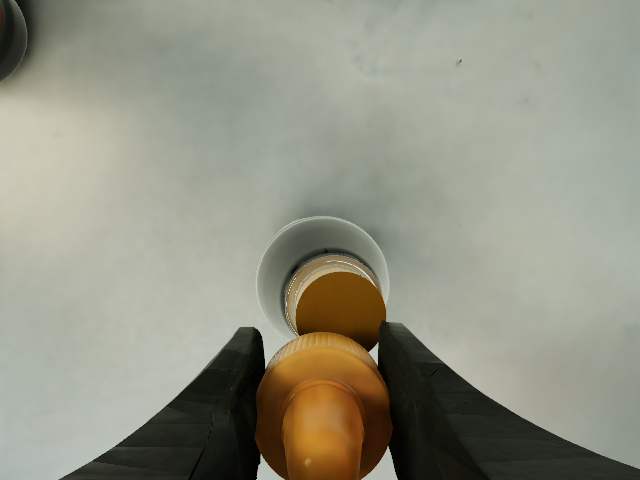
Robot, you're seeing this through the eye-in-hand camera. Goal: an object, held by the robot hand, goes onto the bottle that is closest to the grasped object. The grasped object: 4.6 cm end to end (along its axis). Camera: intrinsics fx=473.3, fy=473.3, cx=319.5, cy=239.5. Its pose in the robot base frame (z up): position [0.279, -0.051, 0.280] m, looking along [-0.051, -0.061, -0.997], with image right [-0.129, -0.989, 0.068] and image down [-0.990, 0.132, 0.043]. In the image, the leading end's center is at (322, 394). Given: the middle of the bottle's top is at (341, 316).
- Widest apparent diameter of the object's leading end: 126 px
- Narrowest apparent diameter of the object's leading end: 123 px
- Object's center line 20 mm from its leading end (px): (322, 420)
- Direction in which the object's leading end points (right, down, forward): [0.00, 0.05, 1.00]
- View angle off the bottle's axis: 13°
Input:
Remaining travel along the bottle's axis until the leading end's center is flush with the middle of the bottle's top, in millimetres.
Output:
Can't tell exactly from nearly end-on: about 6 to 20 mm. A look from the side would help.
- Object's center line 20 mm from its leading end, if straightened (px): (329, 430)
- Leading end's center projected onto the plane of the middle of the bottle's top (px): (318, 376)
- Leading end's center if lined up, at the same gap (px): (347, 327)
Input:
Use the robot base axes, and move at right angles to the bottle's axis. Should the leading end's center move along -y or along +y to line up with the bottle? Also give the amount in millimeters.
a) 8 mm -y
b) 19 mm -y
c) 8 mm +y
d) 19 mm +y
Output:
a
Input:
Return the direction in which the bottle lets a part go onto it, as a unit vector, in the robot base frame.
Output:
[0.00, 0.00, -1.00]
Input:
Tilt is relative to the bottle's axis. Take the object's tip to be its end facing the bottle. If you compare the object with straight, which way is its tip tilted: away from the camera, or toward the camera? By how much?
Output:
Away from the camera, 6 degrees
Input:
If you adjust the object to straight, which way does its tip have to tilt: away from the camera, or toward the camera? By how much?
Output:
Toward the camera, 6 degrees
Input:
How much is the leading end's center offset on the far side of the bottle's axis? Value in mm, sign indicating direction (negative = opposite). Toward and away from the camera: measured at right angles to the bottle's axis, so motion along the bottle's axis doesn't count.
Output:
14
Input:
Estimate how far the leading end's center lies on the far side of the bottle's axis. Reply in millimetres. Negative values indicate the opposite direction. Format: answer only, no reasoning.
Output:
14
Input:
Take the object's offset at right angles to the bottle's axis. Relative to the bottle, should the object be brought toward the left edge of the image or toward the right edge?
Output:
It should be brought toward the right edge.
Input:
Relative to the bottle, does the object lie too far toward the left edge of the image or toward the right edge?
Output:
It lies too far toward the left edge.
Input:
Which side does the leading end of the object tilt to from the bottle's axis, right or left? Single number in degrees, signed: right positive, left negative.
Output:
2
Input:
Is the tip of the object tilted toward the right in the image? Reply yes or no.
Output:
yes
